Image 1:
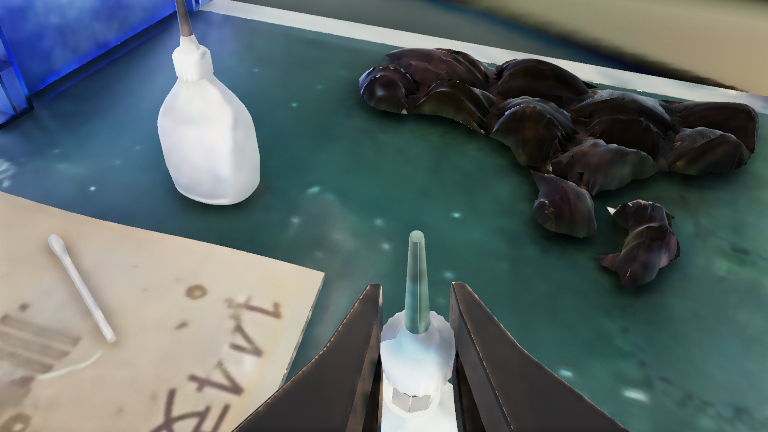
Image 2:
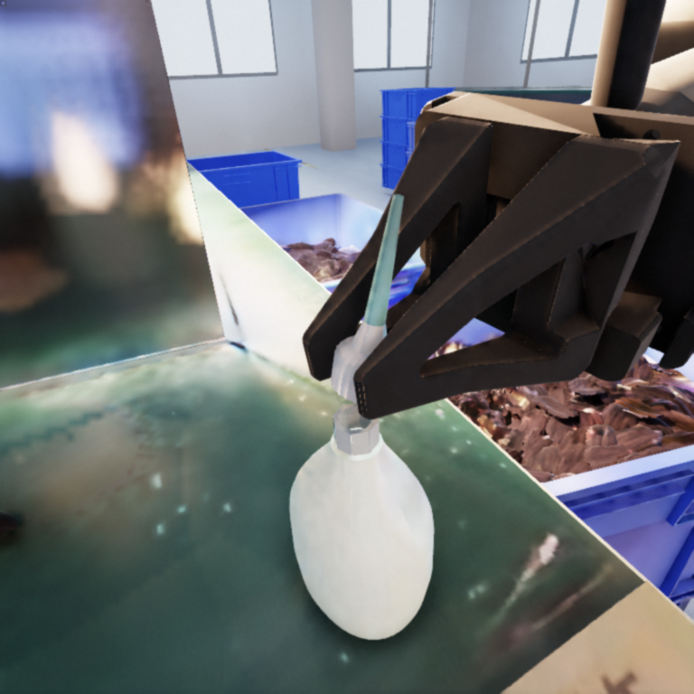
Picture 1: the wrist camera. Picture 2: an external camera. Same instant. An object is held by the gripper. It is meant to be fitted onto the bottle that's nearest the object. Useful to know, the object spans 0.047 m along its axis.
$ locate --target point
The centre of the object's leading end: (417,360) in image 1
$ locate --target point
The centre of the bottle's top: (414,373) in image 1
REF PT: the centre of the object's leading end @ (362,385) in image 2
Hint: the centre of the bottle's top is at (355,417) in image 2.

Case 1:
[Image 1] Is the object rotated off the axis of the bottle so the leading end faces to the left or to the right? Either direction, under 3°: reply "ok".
Right

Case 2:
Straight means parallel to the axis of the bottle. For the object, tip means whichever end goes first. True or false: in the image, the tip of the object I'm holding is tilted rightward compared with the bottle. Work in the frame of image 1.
True

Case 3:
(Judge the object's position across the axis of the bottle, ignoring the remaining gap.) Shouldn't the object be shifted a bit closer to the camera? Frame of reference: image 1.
No

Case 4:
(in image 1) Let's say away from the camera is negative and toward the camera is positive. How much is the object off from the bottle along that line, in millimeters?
+2 mm

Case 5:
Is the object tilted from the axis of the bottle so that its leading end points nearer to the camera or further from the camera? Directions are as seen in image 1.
Further

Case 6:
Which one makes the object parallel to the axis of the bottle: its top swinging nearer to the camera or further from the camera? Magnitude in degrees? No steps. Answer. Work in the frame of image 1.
9° further
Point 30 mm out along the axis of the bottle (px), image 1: (428,294)
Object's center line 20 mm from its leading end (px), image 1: (417,318)
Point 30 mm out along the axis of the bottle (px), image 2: (351,317)
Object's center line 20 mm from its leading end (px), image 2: (375,315)
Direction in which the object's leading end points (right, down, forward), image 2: [-0.13, 0.85, 0.51]
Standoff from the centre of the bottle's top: 10 mm
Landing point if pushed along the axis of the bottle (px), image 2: (363,414)
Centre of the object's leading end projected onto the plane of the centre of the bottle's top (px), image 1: (413,382)

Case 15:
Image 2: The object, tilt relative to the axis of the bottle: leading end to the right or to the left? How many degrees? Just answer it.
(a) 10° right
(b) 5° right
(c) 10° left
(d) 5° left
c

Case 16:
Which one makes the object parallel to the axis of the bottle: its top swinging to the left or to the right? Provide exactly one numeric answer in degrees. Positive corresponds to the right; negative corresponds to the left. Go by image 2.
-10

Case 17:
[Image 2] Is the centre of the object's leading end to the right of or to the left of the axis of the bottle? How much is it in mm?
2 mm right

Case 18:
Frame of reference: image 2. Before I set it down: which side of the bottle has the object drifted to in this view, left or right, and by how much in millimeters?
Right, 2 millimeters
